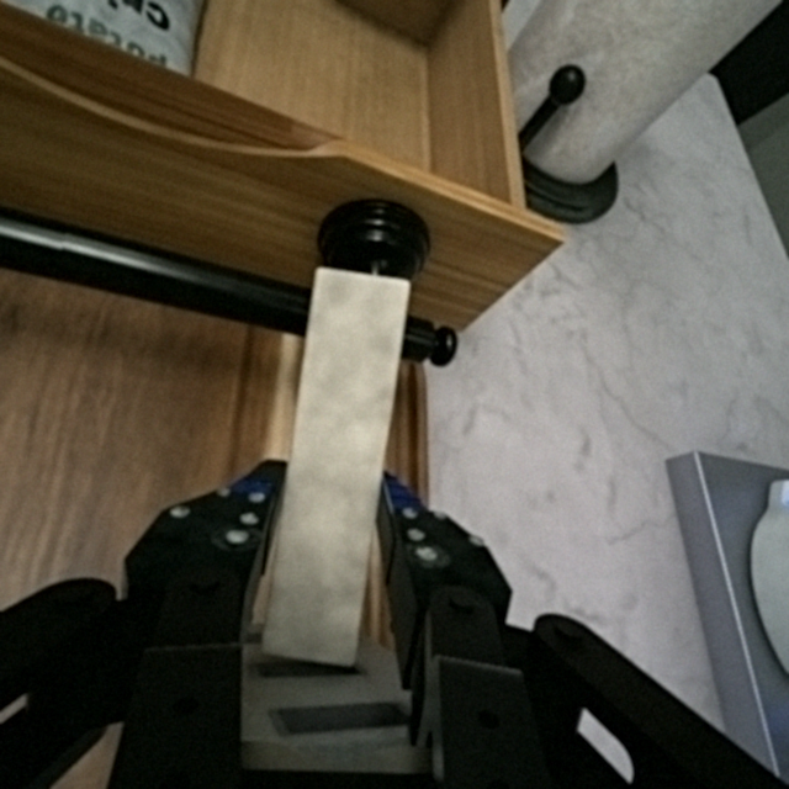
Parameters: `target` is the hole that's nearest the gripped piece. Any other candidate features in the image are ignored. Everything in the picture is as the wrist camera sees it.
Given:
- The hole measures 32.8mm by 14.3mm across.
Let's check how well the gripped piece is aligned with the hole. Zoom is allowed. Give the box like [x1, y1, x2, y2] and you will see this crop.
[50, 299, 540, 789]
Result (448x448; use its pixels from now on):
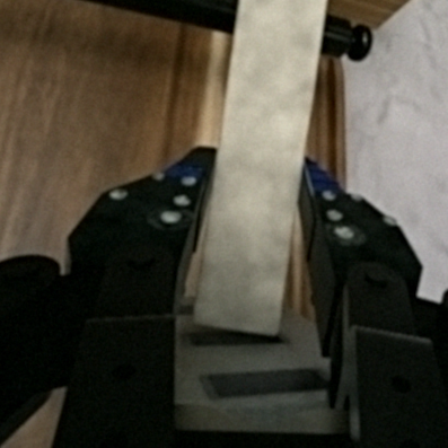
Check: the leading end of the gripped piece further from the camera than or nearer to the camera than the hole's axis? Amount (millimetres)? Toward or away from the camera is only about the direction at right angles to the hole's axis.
0.1 mm nearer
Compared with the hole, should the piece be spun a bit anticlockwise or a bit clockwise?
anticlockwise
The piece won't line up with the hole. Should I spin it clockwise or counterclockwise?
Spin it 22° counterclockwise.
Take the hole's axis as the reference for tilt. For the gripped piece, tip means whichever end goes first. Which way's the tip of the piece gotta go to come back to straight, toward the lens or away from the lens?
Toward
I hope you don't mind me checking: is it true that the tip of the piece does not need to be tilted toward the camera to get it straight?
No
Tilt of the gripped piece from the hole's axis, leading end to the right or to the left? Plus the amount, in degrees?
1 deg left
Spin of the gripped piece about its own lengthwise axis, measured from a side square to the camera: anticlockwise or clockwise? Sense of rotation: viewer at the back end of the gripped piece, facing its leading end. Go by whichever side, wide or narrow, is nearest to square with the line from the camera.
Clockwise
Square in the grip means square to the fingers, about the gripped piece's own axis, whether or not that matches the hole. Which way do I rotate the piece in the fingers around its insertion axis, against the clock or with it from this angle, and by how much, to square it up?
Against the clock, 8°
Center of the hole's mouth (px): [235, 338]
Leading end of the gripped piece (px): [236, 323]
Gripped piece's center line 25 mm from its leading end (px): [247, 253]
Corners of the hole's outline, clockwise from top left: [185, 332], [272, 330], [286, 343], [192, 346]
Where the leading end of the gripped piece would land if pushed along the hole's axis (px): [234, 338]
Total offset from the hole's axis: 0.3 mm
